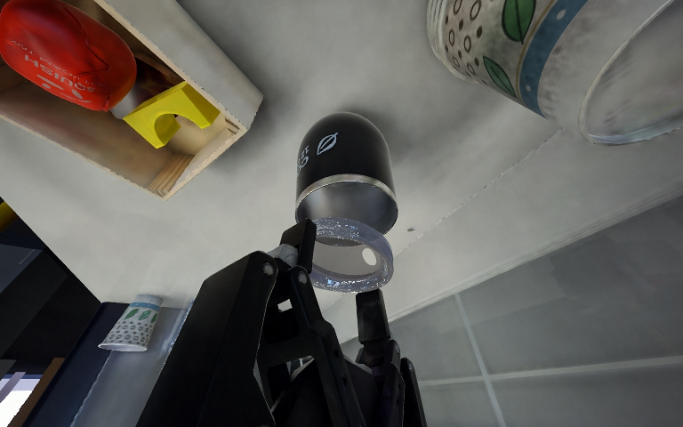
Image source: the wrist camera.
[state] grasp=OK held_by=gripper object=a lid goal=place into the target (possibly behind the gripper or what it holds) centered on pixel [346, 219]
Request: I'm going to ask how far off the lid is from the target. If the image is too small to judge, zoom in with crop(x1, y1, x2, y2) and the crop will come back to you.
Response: crop(290, 100, 480, 290)
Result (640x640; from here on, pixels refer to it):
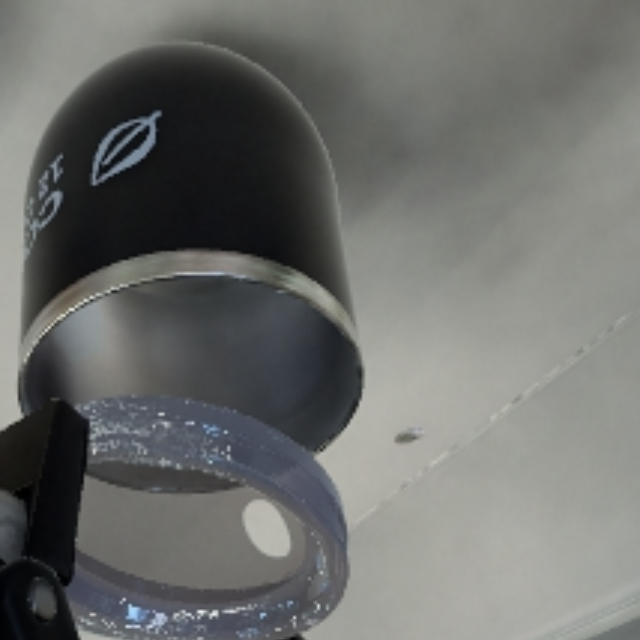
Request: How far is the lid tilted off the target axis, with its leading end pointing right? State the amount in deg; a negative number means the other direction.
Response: 11
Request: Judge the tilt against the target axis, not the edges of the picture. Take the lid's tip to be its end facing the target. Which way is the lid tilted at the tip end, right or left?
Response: Right
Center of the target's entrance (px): (191, 402)
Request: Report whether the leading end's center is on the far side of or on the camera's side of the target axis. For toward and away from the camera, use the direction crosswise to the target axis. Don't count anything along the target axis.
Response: Far side
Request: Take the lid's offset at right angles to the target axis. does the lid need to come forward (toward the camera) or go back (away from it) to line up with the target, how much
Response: forward, 10.8 mm
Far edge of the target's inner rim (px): (193, 491)
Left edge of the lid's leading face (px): (16, 486)
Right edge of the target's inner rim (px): (357, 395)
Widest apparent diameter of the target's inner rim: 334 px
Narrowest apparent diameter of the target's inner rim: 210 px
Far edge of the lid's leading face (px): (177, 588)
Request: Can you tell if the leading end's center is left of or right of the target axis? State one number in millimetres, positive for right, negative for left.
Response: -4.7
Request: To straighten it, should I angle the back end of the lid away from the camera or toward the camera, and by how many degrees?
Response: Away from the camera, 4 degrees
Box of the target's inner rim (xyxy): [24, 280, 358, 491]
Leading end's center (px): (174, 505)
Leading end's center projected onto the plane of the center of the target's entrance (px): (172, 431)
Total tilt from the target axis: 12 degrees
